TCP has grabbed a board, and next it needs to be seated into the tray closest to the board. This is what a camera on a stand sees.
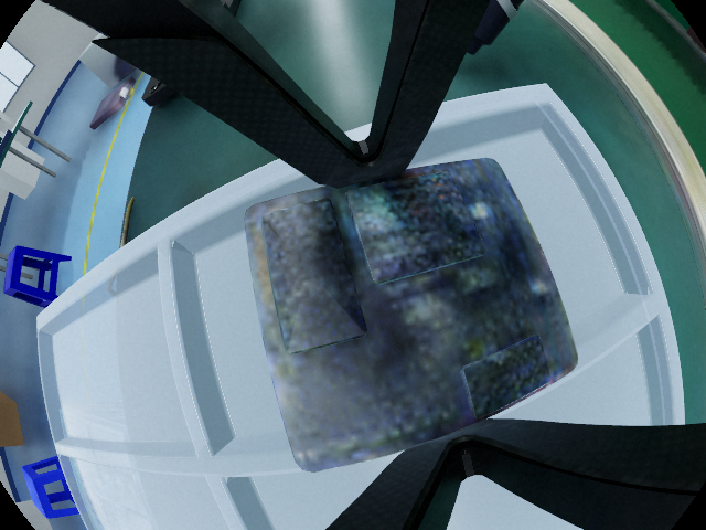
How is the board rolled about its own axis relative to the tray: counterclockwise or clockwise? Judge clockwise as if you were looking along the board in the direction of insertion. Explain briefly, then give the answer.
Across its lower end, its midline runs from x=380, y=176 to x=462, y=427
Matched to the tray, that would run from x=375, y=177 to x=468, y=425
So it's rolled about 3° clockwise
Answer: Clockwise
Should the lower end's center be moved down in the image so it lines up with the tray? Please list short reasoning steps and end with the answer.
Lower end at x=423, y=292, tray at x=410, y=265
Gap along the axis ≈ 24.0 mm
Pushed straight in, it lands at x=417, y=304
Its miss has a component of 39.9 px down in the image
Scale that way ≈ 3.43 px/mm
Offset = 39.9 / 3.43 = 11.6 mm
Answer: No
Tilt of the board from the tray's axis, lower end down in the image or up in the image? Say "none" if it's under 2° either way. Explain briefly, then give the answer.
Lower end at x=423, y=292
10 mm back along its center line: x=437, y=278
If it were straight, that would be at x=427, y=283
The difference has a component of 4.9 px up in the image
At about 5.88 px/mm, that's 4.9 / 5.88 = 0.8 mm
Its top leans asin(0.8 / 10) = 5° that way, so its lower end points down in the image
Answer: Down
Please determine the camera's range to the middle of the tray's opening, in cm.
8.4 cm
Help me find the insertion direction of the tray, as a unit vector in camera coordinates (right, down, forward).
[0.17, 0.24, 0.96]
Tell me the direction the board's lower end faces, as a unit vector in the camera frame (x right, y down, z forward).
[0.00, 0.32, 0.95]
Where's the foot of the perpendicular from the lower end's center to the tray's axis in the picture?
x=411, y=238
